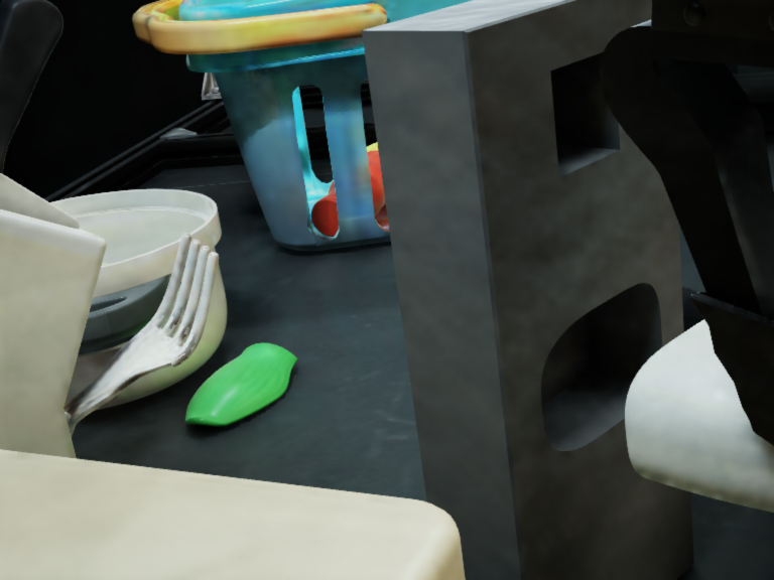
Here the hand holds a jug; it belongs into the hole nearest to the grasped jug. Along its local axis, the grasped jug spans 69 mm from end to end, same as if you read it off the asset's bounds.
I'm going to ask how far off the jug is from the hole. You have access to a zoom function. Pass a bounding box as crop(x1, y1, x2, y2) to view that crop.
crop(384, 160, 774, 550)
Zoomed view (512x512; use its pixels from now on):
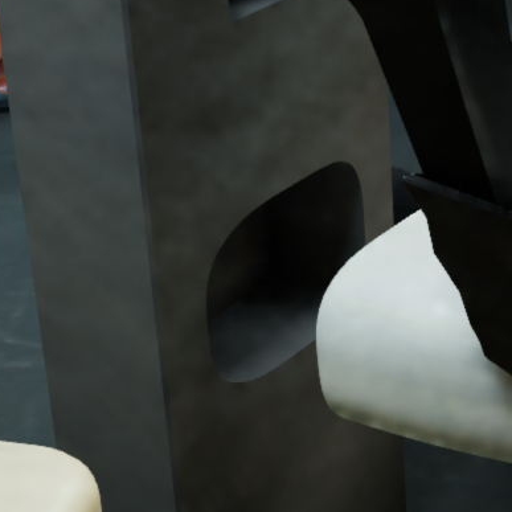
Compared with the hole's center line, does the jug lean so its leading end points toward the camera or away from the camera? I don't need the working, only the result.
Away
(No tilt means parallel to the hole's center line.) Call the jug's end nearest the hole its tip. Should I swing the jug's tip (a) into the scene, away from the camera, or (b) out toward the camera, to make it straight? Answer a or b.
b
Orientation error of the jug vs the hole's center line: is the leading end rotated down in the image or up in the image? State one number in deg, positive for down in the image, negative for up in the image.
2
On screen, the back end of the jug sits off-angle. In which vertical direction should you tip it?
Down
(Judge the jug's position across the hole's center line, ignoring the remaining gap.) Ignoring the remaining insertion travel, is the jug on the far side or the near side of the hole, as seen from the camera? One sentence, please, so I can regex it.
It is on the far side.
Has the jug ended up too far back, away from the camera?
Yes
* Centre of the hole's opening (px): [290, 273]
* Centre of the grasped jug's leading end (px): [389, 308]
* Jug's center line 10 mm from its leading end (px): [445, 320]
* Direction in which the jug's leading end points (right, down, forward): [-0.69, -0.13, 0.71]
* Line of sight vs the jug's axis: 60 deg
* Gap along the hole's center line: 19 mm
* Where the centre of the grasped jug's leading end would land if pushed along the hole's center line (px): [290, 283]
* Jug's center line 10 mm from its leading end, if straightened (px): [446, 322]
